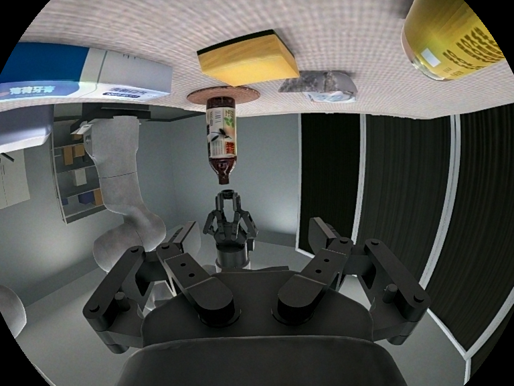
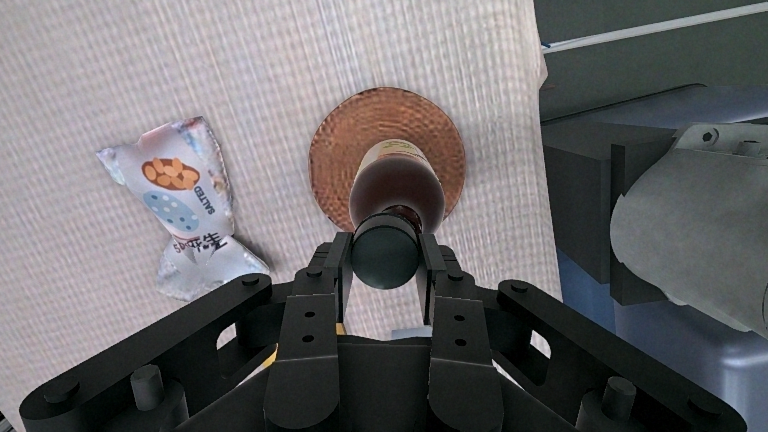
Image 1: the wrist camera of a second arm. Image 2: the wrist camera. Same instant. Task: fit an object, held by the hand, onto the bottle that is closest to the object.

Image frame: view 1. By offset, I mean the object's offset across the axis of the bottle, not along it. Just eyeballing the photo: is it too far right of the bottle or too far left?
It's too far right.
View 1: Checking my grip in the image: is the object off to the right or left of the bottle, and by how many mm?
Right, 7.0 mm
